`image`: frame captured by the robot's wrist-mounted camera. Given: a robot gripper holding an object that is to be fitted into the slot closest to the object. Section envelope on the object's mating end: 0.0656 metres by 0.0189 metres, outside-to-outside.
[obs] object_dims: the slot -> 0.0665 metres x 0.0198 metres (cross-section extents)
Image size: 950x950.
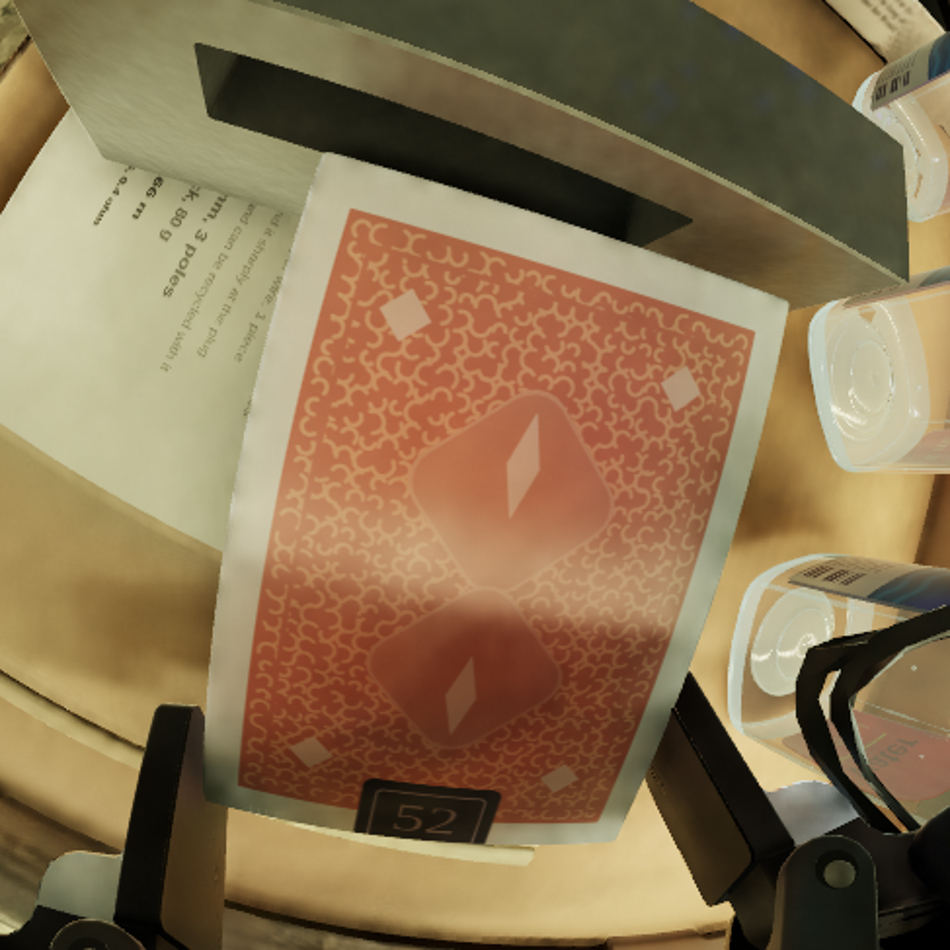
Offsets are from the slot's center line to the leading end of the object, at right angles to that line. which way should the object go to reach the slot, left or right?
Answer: left
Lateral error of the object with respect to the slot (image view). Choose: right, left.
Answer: Right
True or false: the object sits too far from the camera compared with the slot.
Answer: True
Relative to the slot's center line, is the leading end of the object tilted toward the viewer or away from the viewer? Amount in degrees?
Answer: 9° toward
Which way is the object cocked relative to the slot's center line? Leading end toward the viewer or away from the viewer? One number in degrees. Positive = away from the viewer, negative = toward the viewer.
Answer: -9
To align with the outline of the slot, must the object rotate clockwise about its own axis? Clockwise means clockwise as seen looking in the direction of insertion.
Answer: Yes
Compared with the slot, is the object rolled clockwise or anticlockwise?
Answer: Anticlockwise
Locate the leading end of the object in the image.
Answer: [561, 238]
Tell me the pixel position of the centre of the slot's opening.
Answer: [439, 158]
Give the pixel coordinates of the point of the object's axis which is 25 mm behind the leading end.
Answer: [516, 417]
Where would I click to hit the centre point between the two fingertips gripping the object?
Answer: [425, 703]
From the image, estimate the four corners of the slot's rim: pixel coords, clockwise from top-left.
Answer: [192, 39], [696, 220], [621, 256], [208, 118]
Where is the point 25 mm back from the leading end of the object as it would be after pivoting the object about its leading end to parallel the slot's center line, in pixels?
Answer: [524, 419]
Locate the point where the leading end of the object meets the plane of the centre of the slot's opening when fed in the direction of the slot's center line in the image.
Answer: [567, 209]
